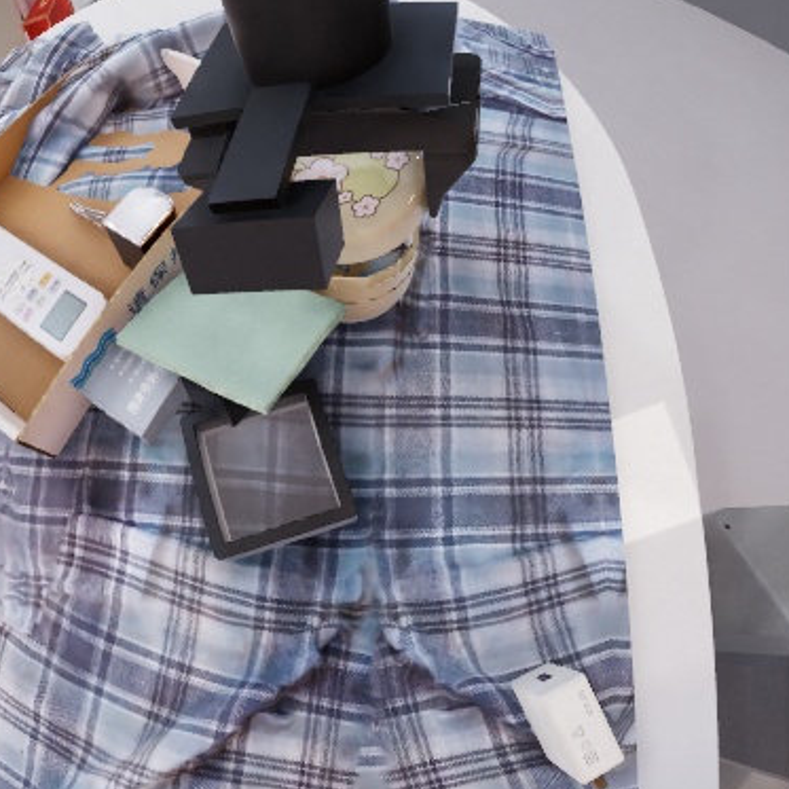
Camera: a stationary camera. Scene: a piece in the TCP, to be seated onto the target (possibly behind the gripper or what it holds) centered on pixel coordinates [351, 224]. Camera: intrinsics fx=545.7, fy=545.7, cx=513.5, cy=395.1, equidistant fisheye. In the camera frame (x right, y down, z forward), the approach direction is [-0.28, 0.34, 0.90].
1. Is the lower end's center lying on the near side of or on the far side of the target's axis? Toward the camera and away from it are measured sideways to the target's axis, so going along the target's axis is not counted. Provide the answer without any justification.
far side

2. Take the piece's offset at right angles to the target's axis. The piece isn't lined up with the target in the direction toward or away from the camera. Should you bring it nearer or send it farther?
Nearer

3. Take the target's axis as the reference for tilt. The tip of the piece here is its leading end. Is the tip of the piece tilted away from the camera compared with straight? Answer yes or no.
yes

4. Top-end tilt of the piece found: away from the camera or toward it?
The top end is tilted 4° toward the camera.

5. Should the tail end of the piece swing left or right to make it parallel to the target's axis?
right

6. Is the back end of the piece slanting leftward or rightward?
It slants leftward.
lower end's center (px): [354, 199]
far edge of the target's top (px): [355, 175]
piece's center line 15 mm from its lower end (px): [348, 180]
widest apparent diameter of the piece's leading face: 150 px
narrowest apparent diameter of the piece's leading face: 115 px
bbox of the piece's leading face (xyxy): [283, 143, 428, 263]
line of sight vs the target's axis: 37°
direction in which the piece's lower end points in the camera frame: [-0.06, 0.27, 0.96]
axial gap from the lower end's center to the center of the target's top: 13.0 mm
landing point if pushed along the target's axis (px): [353, 215]
